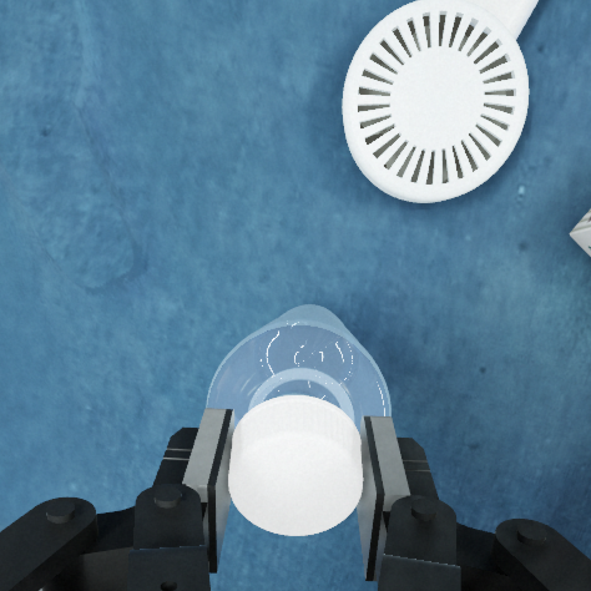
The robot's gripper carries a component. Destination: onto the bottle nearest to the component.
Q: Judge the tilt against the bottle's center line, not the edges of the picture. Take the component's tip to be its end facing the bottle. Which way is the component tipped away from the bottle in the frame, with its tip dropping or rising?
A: rising
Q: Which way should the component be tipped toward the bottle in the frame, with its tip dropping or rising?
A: dropping
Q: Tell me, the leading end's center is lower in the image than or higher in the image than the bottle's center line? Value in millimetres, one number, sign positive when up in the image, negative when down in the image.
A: -0.5
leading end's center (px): [296, 450]
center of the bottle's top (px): [300, 422]
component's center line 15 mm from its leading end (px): [295, 489]
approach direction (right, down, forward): [0.05, -0.26, 0.96]
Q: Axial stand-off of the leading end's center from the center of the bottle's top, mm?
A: Hard to tell when looking along the axis: about 19 to 41 mm. A side view would help.
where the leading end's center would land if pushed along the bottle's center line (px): [299, 424]
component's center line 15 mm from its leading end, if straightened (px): [294, 465]
